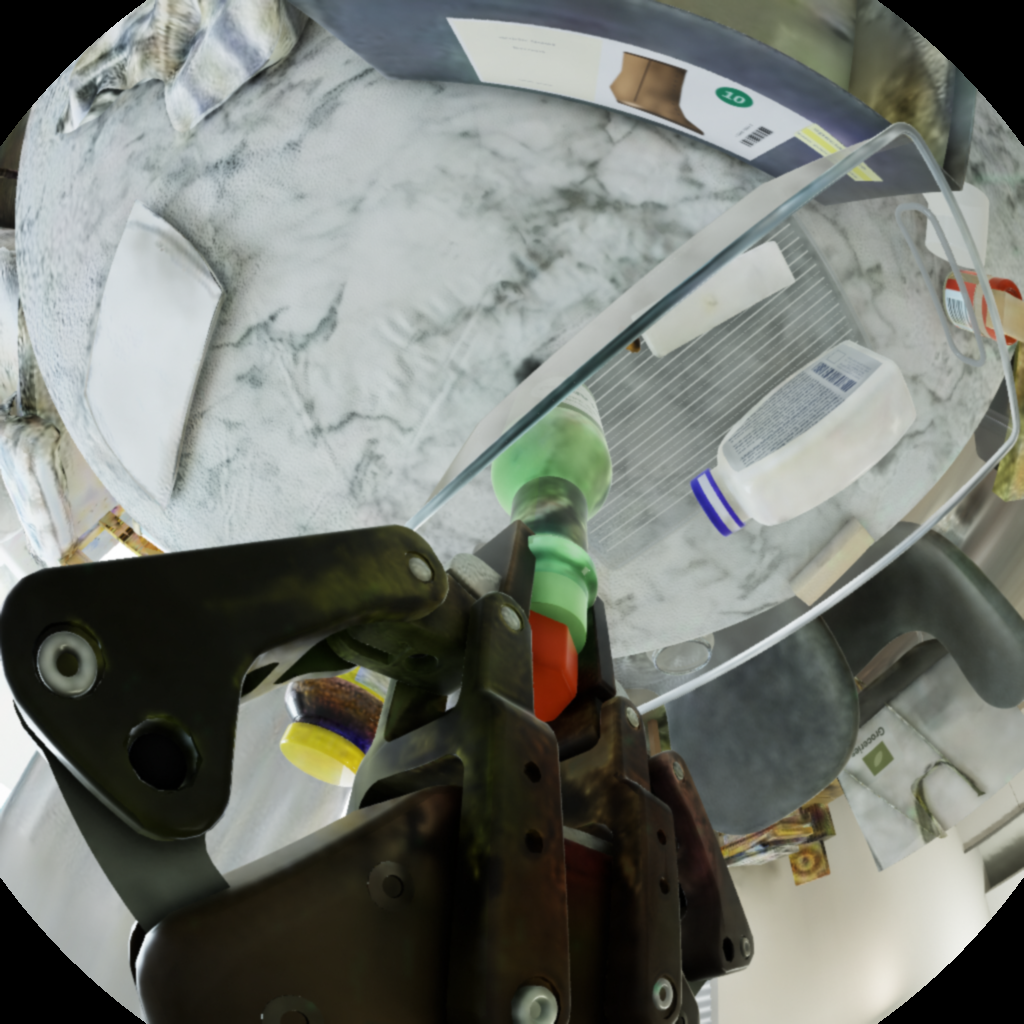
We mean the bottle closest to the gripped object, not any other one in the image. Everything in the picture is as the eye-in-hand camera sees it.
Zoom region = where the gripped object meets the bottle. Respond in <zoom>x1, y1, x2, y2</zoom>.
<zoom>430, 540, 660, 770</zoom>
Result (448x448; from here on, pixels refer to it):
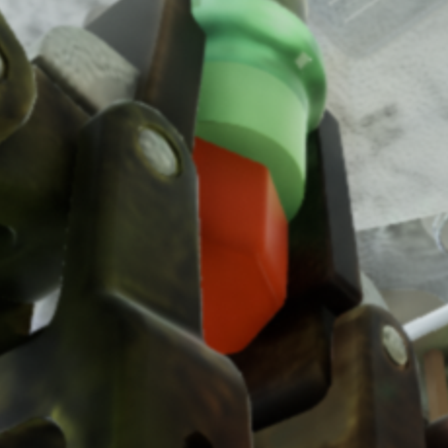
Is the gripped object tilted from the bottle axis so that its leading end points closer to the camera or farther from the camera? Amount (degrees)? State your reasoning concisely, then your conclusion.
Leading end at [184, 216]
10 mm back along its center line: [176, 278]
If it were straight, that would be at [176, 282]
The difference has a component of 3.8 px closer to the camera
At about 5.39 px/mm, that's 3.8 / 5.39 = 0.7 mm
Its rear end leans asin(0.7 / 10) = 4° that way, so its leading end points farther from the camera
Final answer: 4° farther
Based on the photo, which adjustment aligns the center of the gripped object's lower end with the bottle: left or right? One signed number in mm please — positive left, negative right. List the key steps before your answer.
Leading end at [184, 216], bottle at [211, 190]
Gap along the axis ≈ 1.5 mm
Pushed straight on, it lands at [186, 207]
Its miss has a component of 23.7 px left
Scale that way ≈ 8.47 px/mm
Offset = 23.7 / 8.47 = 2.8 mm
Final answer: -2.8
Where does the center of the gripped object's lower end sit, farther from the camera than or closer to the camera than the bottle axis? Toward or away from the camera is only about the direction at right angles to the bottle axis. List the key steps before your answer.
Leading end at [184, 216], bottle at [211, 190]
Gap along the axis ≈ 1.5 mm
Pushed straight on, it lands at [186, 207]
Its miss has a component of 19.2 px farther from the camera
Scale that way ≈ 5.68 px/mm
Offset = 19.2 / 5.68 = 3.4 mm
Final answer: Farther
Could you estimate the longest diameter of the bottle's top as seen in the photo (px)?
186
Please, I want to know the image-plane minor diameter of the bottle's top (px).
128
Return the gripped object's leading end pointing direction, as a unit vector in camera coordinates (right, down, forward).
[0.11, -0.43, 0.89]
